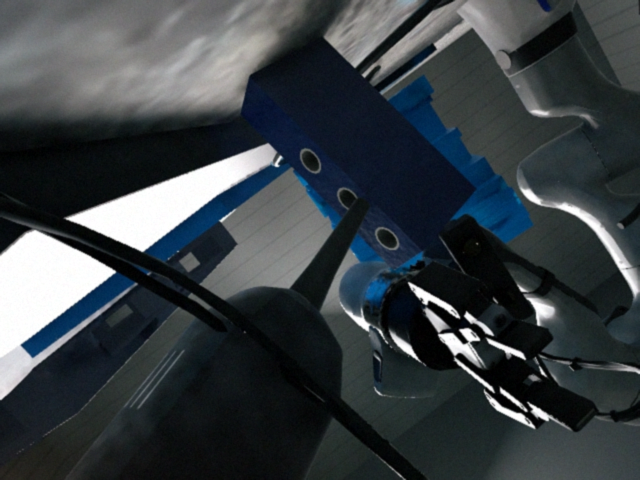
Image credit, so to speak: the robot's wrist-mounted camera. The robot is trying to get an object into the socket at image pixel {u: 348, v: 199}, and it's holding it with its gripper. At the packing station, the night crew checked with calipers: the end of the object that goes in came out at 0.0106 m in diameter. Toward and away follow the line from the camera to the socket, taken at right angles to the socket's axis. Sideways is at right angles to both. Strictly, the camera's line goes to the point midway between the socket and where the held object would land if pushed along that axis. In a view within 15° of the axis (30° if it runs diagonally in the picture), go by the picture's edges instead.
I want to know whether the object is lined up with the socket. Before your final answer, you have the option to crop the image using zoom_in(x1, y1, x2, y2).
zoom_in(280, 160, 420, 300)
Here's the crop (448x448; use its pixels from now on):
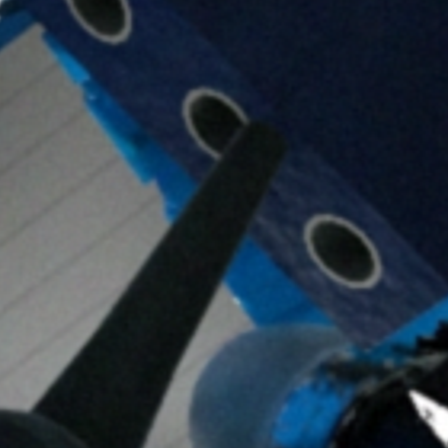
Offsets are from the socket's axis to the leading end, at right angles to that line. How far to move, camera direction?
10.1 mm away from the camera.
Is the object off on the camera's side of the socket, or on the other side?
the camera's side
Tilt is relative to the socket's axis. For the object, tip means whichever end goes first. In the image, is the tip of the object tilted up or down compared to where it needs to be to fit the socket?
up
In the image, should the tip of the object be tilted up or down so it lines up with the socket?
down
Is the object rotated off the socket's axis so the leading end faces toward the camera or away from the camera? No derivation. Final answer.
away
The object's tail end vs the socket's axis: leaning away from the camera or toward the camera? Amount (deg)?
toward, 9°
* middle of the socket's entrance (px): (218, 127)
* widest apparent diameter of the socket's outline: 75 px
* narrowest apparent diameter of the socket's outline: 45 px
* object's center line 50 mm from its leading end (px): (105, 401)
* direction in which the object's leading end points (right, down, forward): [0.43, -0.66, 0.61]
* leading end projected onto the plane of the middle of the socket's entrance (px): (277, 128)
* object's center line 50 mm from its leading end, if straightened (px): (20, 365)
